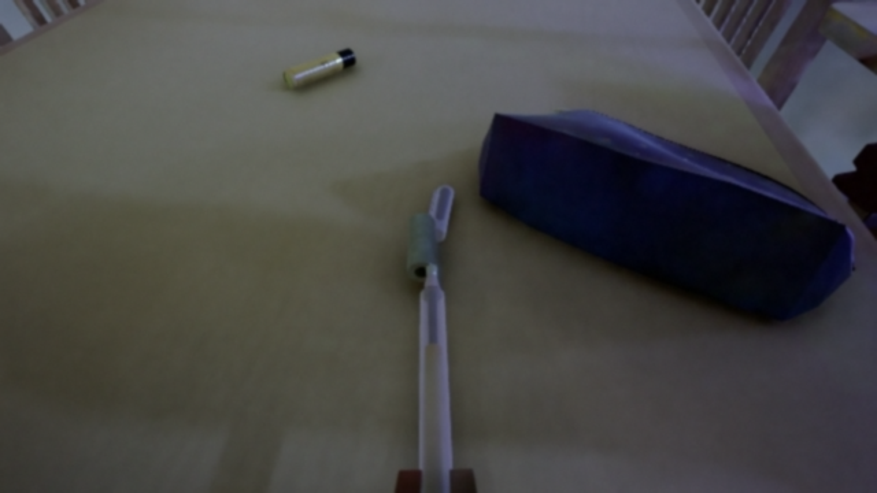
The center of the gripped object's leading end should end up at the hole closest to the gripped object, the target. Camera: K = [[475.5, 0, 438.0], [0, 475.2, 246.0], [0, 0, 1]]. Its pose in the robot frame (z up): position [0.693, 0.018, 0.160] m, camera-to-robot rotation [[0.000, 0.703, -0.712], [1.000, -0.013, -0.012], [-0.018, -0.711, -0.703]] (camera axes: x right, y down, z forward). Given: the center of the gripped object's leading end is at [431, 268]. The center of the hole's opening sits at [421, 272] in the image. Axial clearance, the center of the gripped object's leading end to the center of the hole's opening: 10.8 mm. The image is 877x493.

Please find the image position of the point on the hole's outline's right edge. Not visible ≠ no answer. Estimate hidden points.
[429, 272]
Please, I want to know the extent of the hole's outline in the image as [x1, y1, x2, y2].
[414, 267, 429, 277]
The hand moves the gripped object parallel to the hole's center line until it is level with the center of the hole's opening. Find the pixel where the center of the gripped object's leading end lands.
[431, 251]
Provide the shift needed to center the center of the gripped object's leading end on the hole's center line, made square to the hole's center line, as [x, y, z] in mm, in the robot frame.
[0.1, -5.0, -14.0]
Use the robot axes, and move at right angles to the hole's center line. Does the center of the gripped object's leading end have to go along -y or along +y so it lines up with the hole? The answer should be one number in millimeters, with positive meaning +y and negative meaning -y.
-5.0
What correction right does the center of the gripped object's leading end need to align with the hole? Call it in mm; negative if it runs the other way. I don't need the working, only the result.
-4.6
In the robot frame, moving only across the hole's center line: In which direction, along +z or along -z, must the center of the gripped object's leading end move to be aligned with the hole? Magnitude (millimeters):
-z, 14.0 mm
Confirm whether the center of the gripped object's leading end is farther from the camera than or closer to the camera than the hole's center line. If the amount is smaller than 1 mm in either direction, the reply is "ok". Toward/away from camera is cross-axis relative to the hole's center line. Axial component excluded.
Closer
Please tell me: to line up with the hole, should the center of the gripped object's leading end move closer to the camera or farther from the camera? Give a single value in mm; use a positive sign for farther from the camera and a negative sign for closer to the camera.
14.2
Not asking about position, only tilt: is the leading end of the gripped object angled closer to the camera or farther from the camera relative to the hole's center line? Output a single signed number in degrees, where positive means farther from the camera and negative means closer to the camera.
3.2
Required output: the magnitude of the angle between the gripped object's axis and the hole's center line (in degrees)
3.2°
